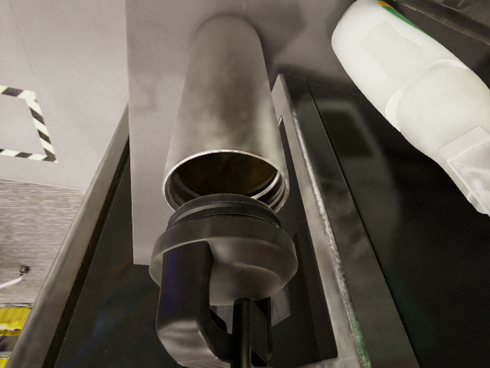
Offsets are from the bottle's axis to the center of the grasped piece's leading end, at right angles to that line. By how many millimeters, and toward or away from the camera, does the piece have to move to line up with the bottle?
11.6 mm toward the camera.

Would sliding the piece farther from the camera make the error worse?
Yes
